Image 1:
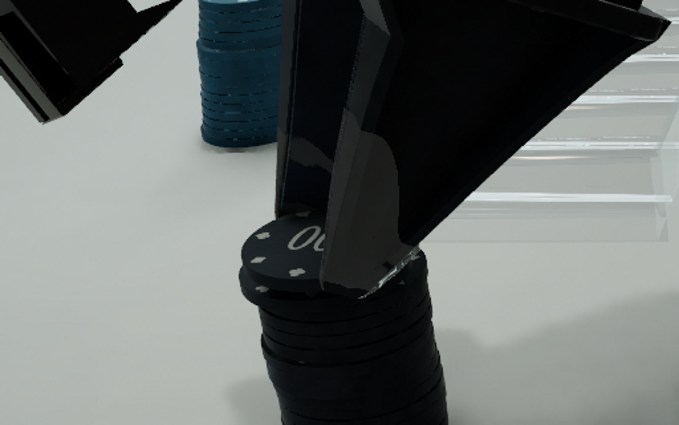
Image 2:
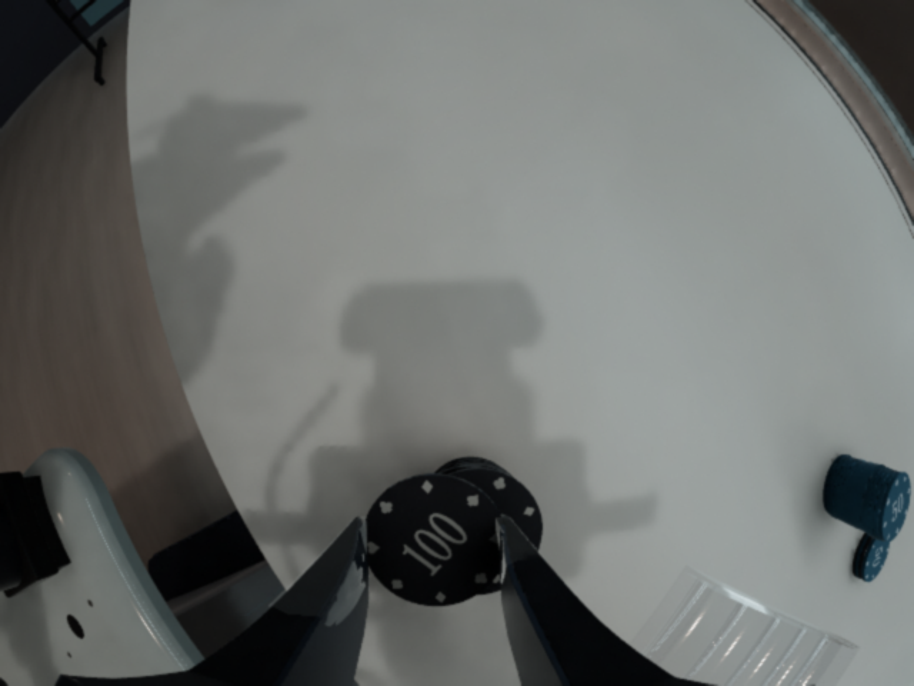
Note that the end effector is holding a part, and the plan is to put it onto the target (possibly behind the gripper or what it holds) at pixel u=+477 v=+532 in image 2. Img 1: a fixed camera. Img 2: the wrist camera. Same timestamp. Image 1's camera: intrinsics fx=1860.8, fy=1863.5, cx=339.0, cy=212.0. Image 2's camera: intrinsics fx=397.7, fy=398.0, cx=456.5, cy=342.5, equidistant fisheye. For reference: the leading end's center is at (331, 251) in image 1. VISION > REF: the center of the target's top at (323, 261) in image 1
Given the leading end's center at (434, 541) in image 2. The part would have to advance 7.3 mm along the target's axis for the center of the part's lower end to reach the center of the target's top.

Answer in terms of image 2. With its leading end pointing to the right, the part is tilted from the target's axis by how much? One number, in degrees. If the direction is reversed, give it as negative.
1
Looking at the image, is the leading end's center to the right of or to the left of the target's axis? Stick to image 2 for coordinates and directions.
Left
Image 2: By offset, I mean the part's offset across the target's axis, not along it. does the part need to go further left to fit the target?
no
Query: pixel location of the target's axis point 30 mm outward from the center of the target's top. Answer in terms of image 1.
(303, 135)
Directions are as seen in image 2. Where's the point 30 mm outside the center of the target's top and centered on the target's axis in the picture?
(486, 575)
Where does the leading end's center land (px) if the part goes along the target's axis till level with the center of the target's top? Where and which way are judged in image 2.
(435, 532)
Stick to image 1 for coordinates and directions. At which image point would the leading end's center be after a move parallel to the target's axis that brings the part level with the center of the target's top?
(336, 282)
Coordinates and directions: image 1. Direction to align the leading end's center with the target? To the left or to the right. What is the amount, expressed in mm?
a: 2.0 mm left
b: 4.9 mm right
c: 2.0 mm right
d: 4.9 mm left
a
